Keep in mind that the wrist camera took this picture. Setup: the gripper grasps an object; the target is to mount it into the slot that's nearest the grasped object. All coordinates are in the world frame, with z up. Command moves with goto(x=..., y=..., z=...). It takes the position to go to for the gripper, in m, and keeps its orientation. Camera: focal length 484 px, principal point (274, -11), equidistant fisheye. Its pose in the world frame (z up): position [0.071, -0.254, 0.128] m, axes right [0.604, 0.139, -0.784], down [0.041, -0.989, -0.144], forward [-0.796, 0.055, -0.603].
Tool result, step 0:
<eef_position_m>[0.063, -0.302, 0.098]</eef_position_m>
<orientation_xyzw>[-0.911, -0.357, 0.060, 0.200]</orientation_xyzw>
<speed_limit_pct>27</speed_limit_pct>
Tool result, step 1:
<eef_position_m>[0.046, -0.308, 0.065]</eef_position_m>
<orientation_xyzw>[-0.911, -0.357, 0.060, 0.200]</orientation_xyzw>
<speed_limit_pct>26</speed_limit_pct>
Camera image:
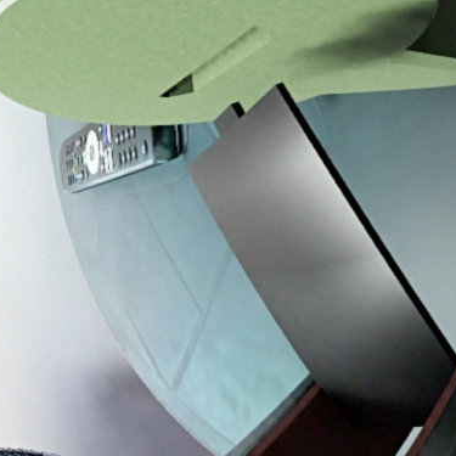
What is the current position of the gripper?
[0.046, -0.308, 0.065]

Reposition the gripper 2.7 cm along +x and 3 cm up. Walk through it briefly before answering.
Now at [0.046, -0.308, 0.065]
Move by [0.027, 0.000, 0.030]
x: 0.046 + 0.027 = 0.073
y: -0.308 + 0.000 = -0.308
z: 0.065 + 0.030 = 0.095
=> goto(x=0.073, y=-0.308, z=0.095)
